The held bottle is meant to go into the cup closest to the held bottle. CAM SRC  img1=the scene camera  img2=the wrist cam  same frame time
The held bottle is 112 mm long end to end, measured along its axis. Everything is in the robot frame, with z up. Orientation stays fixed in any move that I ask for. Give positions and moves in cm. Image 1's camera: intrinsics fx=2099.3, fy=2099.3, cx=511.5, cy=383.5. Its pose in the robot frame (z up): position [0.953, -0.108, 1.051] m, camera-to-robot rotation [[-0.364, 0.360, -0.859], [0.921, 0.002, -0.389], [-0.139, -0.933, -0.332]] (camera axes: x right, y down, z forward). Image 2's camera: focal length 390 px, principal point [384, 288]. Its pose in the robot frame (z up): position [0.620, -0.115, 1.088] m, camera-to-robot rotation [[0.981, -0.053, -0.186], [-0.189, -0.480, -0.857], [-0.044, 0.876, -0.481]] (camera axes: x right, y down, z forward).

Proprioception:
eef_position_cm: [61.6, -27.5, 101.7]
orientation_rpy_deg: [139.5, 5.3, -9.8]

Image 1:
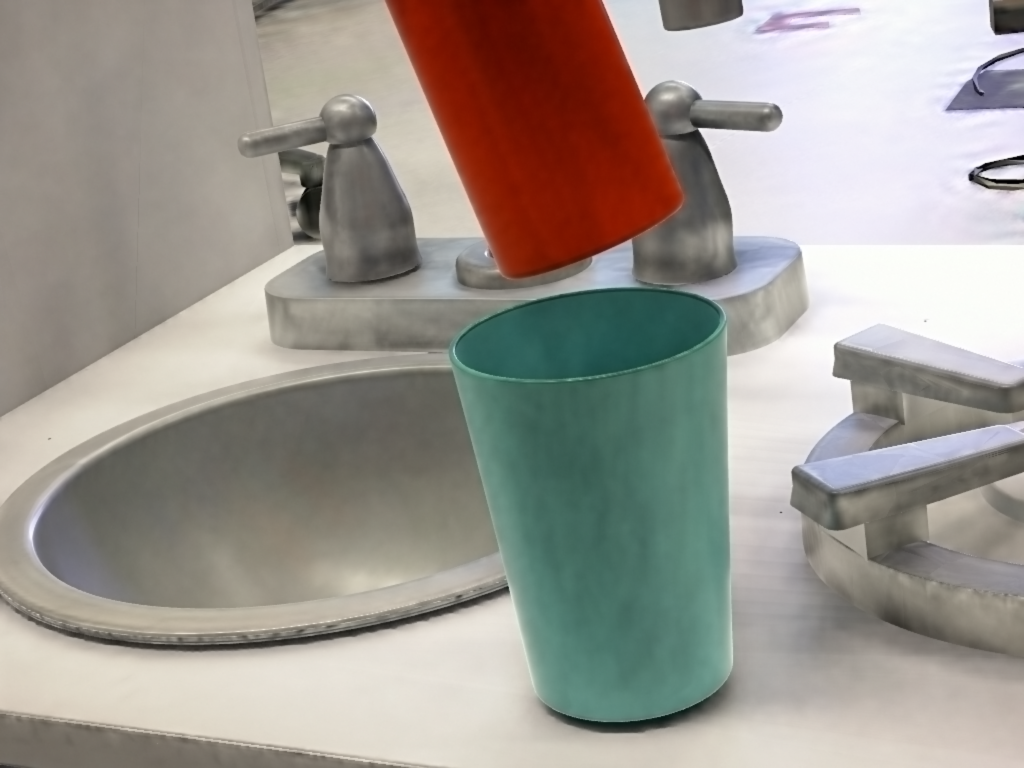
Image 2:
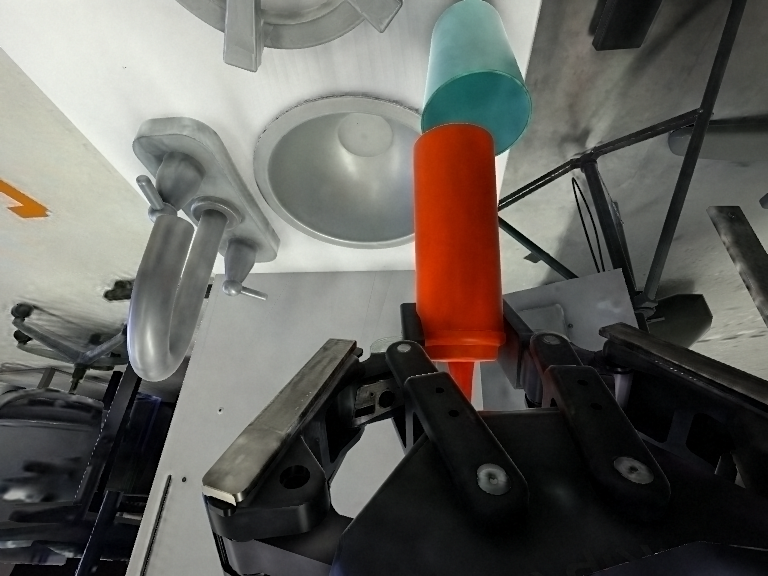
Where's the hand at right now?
[61.6, -27.5, 101.7]
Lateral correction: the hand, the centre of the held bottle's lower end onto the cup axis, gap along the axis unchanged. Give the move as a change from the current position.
[1.0, 0.0, 0.0]
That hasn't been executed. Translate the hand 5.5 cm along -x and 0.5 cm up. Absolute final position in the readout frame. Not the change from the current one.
[56.1, -27.5, 102.2]
